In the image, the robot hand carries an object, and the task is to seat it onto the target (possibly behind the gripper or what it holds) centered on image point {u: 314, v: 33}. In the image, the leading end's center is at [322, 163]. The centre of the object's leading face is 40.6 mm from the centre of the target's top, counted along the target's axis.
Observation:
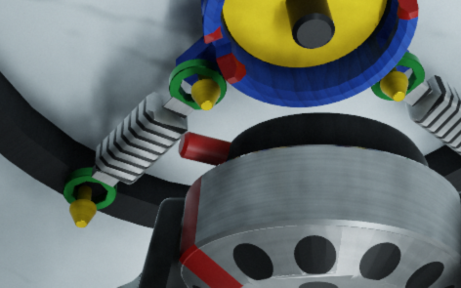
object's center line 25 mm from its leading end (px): [321, 262]
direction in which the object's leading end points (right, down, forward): [0.03, -0.83, 0.55]
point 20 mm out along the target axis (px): [325, 79]
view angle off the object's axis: 62°
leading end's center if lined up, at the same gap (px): [340, 135]
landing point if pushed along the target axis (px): [299, 60]

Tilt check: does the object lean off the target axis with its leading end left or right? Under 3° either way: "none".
right

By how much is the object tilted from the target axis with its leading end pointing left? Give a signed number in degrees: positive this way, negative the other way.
-12

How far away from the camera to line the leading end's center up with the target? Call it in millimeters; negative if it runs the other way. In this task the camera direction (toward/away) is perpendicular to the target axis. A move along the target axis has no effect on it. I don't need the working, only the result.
-7.9

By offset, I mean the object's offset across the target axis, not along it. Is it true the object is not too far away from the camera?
No

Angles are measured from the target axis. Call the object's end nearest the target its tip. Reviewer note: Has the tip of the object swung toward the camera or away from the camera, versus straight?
The tip has swung 14° toward the camera.

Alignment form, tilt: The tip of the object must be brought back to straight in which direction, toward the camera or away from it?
The tip must be brought back 14° away from the camera.

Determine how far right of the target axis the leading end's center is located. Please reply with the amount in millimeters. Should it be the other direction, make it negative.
-5.6

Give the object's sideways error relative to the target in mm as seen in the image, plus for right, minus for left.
-5.6 mm
